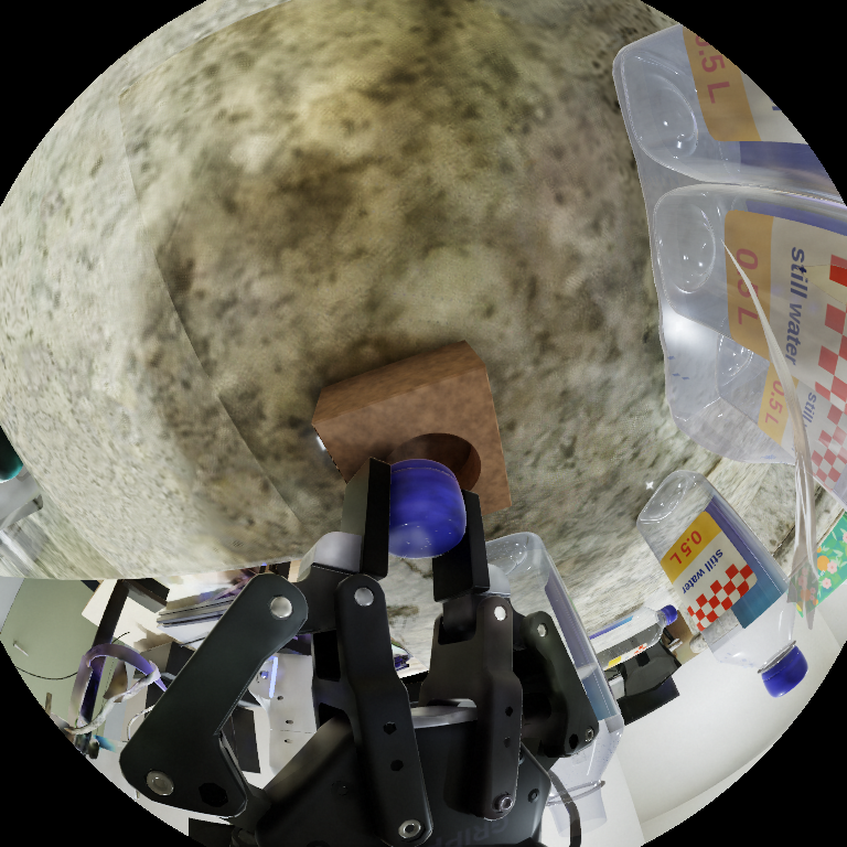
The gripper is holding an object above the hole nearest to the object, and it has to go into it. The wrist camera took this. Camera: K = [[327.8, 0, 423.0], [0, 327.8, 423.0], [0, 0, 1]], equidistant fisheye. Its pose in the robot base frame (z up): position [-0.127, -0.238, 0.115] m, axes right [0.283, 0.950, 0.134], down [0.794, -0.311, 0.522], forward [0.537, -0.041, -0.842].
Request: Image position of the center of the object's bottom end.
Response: (415, 484)
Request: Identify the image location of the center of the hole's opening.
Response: (432, 474)
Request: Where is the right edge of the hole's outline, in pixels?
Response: (481, 463)
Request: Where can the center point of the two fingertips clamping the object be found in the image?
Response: (412, 489)
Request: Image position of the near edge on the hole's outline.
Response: (424, 433)
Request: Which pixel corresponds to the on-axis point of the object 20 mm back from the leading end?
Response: (419, 533)
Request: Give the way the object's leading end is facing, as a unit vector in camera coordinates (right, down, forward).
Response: [-0.08, -0.65, 0.76]
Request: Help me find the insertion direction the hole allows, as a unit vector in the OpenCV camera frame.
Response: [-0.13, -0.52, 0.84]
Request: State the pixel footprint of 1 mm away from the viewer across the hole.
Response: 2.1
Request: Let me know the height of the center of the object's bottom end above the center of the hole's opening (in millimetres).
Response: 4.3 mm
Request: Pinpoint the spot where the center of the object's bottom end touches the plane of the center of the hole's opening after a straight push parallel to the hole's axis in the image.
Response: (413, 476)
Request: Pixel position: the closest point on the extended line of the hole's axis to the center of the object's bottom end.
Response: (434, 482)
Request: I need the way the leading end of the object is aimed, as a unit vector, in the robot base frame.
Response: [-0.13, 0.09, -0.99]
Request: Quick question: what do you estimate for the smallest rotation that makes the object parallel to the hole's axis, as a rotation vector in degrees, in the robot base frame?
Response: [-5, -8, 0]
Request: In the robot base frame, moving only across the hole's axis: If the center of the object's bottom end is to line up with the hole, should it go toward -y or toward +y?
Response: +y
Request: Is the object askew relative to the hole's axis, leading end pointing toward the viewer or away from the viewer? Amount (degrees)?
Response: Toward, 8°
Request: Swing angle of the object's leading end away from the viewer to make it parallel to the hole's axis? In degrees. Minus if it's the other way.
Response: 8
